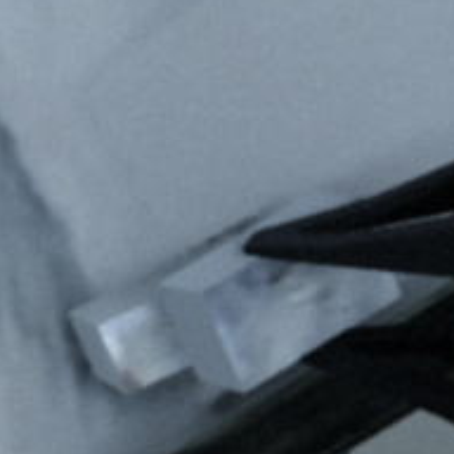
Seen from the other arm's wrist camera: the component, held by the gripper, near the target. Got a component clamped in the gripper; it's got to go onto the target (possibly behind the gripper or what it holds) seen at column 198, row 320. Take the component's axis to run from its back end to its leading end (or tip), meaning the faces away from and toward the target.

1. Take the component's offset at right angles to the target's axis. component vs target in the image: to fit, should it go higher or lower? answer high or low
low

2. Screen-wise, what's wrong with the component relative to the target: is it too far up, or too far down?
It's too far up on the screen.

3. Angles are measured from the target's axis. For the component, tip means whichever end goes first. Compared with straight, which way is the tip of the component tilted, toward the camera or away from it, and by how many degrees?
Toward the camera, 6°

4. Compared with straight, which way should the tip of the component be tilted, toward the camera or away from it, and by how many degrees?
Away from the camera, 6°

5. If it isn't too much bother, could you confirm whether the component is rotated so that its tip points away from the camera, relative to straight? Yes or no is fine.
No

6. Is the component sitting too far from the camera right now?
Yes

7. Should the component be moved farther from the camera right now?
No

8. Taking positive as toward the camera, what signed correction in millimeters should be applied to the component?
+7.3 mm

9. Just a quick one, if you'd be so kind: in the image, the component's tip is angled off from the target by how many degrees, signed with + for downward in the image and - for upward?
+7°
